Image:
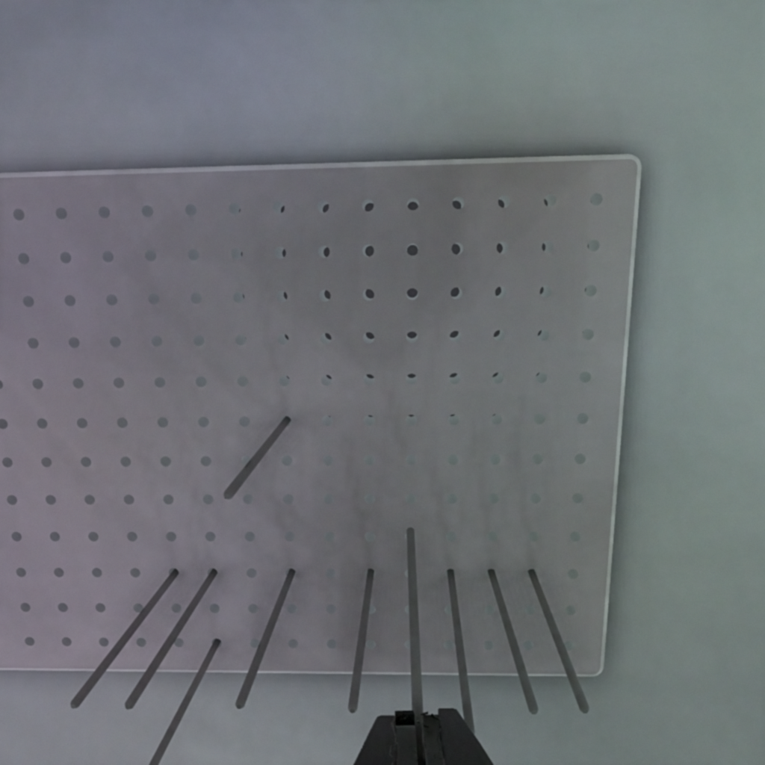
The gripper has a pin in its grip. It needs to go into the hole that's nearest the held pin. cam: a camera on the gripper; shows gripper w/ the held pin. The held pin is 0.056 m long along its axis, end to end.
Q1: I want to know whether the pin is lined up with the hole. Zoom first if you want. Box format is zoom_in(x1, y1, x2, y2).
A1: zoom_in(310, 470, 490, 650)
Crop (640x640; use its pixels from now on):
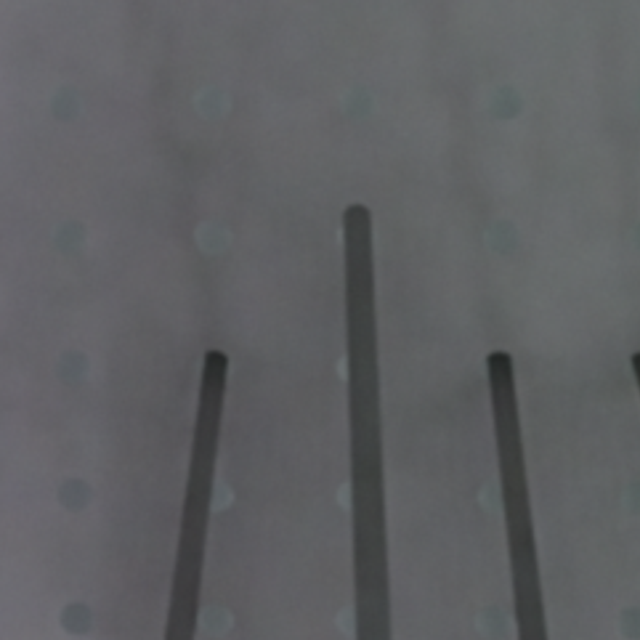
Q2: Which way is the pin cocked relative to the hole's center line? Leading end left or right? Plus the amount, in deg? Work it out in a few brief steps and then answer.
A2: Leading end at (356, 209)
30 mm back along its center line: (372, 597)
If it were straight, that would be at (356, 482)
The difference has a component of 16.3 px right
At about 21.14 px/mm, that's 16.3 / 21.14 = 0.8 mm
Its tail end leans asin(0.8 / 30) = 2° that way, so its leading end points left
So: Left, 2°
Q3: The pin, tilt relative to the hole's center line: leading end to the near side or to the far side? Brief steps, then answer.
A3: If it were straight, the pin would be seen about 25° from end-on
It's seen about 37° from end-on
Its tail end leans 37 - 25 = 12° to the far side, so its leading end points to the near side
So: Near side
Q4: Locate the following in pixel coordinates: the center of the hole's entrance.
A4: (358, 102)
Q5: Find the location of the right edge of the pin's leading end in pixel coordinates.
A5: (370, 209)
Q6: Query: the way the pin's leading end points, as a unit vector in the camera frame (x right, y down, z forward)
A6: [0.02, -0.40, 0.92]
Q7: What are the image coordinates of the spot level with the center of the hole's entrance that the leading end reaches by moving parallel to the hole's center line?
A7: (357, 108)
